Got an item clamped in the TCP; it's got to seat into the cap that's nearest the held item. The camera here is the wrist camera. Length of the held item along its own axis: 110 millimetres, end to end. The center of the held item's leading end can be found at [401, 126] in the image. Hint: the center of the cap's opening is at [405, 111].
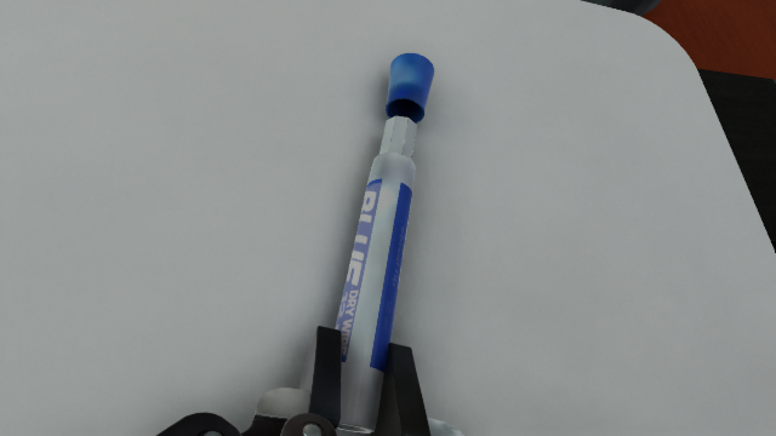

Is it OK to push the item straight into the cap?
Yes. It's lined up and straight, so slide it straight in.
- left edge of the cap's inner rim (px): [387, 108]
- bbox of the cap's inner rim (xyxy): [387, 98, 422, 123]
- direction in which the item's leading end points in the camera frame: [0.16, -0.86, 0.49]
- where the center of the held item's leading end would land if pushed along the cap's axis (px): [404, 111]
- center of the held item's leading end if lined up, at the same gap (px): [402, 126]
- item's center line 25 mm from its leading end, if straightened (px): [392, 179]
